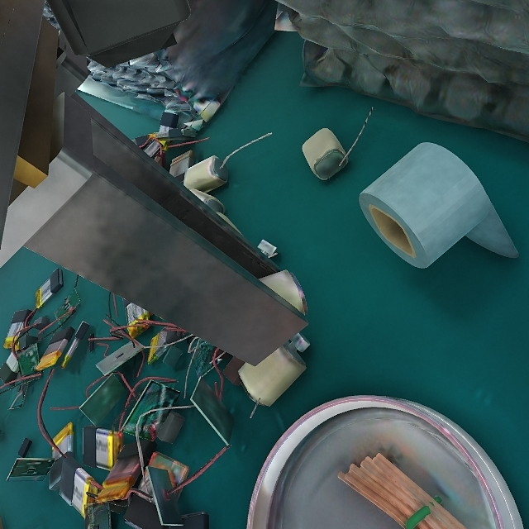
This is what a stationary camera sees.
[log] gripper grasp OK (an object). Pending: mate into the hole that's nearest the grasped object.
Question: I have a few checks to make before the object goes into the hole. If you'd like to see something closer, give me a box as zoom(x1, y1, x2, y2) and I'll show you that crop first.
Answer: zoom(210, 100, 440, 330)
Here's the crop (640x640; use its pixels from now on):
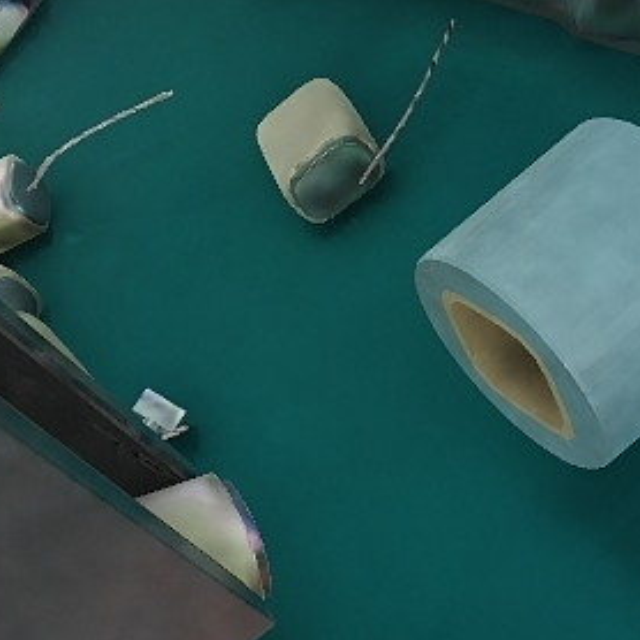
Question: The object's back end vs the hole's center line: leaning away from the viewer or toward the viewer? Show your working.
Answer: If it were straight, the object would be seen about 86° from end-on
It's seen about 82° from end-on
Its back end leans 86 - 82 = 4° toward the viewer, so its leading end points away from the viewer
So: Toward
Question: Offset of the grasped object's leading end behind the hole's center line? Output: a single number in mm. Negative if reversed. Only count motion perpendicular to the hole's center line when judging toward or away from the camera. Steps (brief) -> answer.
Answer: Leading end at (251, 537), hole at (506, 365)
Gap along the axis ≈ 36.1 mm
Pushed straight in, it lands at (476, 347)
Its miss has a component of 11.1 px away from the viewer
Scale that way ≈ 2.42 px/mm
Offset = 11.1 / 2.42 = 4.6 mm
So: 4.6
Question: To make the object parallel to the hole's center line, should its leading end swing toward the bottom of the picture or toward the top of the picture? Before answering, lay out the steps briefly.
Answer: Leading end at (251, 537)
10 mm back along its center line: (174, 565)
If it were straight, that would be at (188, 590)
The difference has a component of 28.1 px toward the top of the picture
At about 8.32 px/mm, that's 28.1 / 8.32 = 3.4 mm
Its back end leans asin(3.4 / 10) = 20° that way, so its leading end points toward the bottom of the picture
So: Up
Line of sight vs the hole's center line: 73 degrees
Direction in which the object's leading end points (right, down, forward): [0.94, -0.34, 0.09]
